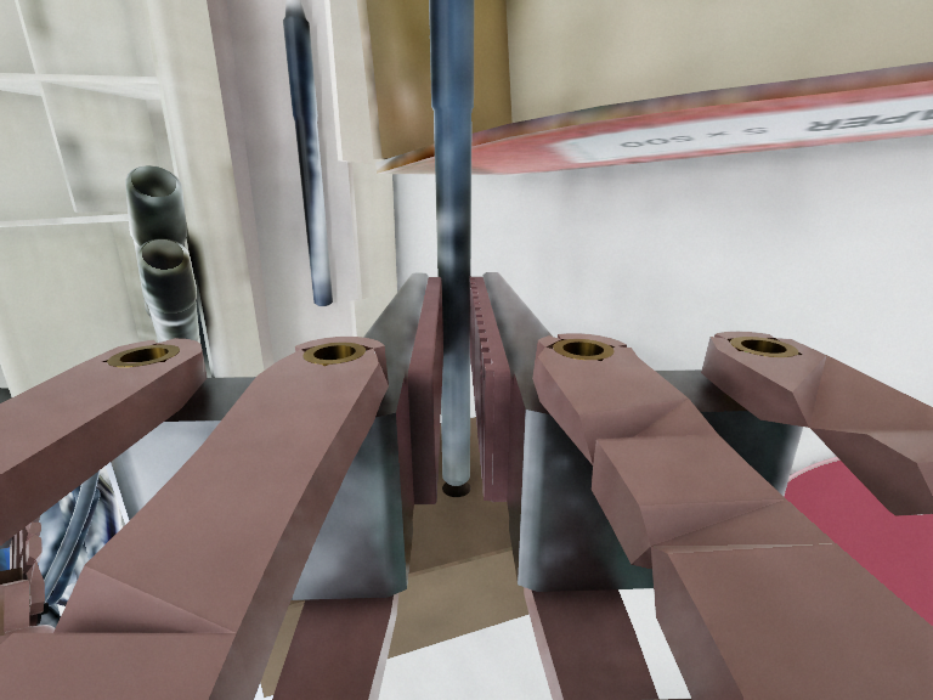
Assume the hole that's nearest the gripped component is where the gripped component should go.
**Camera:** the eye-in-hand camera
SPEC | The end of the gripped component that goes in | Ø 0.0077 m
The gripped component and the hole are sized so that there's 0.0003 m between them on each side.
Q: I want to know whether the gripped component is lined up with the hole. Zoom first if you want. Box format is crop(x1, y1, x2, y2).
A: crop(360, 370, 540, 550)
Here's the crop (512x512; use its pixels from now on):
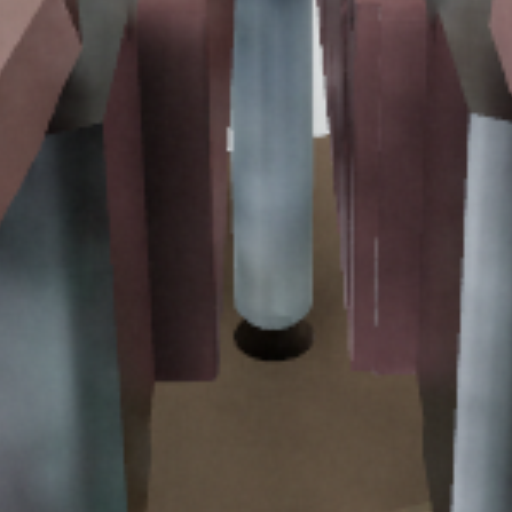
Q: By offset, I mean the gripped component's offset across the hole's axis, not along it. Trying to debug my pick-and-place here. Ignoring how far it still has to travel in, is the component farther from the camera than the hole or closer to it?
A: Closer
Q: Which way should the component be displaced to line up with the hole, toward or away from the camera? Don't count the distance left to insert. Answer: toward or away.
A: away
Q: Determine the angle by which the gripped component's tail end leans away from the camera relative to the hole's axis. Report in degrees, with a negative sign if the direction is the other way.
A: -4
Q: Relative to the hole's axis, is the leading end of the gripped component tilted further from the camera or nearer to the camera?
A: further
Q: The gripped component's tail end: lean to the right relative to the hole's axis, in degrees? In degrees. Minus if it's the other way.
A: -1
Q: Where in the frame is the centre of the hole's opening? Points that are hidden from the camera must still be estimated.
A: [274, 335]
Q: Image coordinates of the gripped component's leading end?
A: [273, 309]
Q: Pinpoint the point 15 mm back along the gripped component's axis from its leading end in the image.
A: [272, 184]
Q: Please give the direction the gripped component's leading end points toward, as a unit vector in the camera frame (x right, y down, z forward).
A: [0.00, 0.91, 0.42]
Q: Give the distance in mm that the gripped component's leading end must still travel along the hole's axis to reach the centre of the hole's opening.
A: 5 mm
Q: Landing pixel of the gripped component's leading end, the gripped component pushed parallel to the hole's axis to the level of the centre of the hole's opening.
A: [273, 350]
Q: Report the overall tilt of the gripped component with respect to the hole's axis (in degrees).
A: 4
